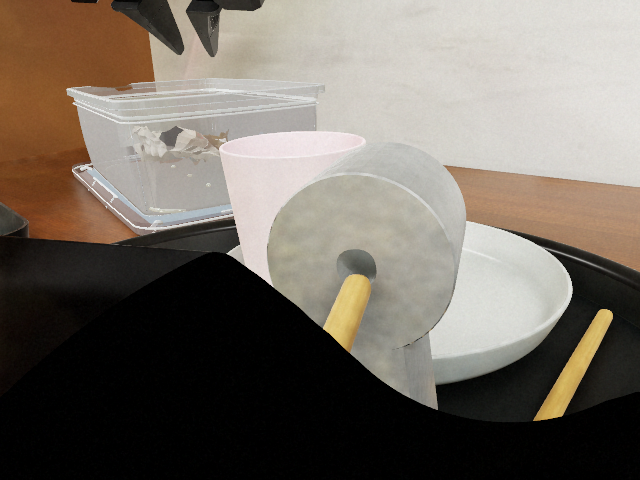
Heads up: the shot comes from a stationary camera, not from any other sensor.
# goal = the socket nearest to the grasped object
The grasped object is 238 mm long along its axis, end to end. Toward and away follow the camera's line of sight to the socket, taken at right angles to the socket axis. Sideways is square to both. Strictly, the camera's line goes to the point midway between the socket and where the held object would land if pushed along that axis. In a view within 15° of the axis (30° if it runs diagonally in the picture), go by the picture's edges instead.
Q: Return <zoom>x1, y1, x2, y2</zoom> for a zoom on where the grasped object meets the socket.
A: <zoom>290, 230, 410, 350</zoom>
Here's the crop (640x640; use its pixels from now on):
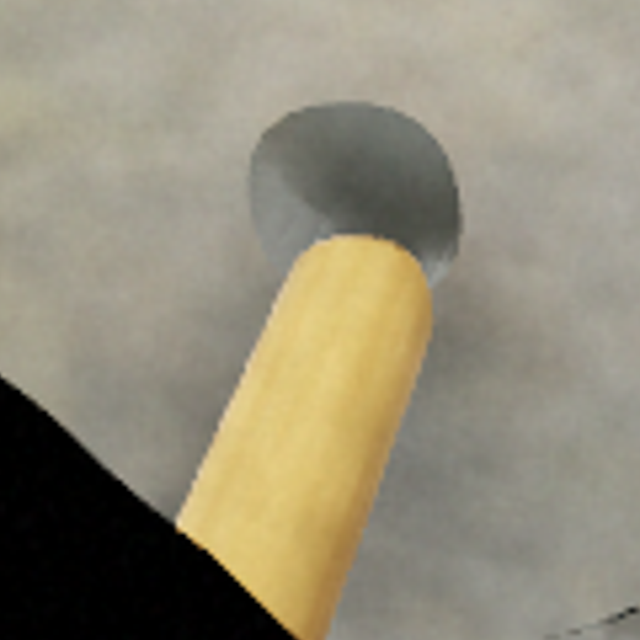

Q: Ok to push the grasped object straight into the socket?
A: No. Tilt the grasped object's back end 5° left and 9° towards the camera, pivoting on its leading end. Shift the grasped object 2 mm left and 3 mm towards the camera. Then push it straight in.

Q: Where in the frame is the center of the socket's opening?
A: (353,204)

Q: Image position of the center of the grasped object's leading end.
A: (367,286)

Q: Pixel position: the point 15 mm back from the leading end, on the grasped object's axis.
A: (289,482)

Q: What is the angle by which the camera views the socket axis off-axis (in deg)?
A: 27°

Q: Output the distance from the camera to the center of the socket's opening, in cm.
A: 13.8 cm

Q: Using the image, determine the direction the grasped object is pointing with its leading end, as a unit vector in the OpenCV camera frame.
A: [0.28, -0.50, 0.82]

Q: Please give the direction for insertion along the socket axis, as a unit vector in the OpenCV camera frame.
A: [0.30, -0.34, 0.89]

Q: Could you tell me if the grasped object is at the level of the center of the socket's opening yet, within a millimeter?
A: yes

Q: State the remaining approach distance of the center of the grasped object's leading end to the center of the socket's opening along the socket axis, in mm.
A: 1 mm

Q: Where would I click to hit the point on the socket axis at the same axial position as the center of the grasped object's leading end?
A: (351,209)
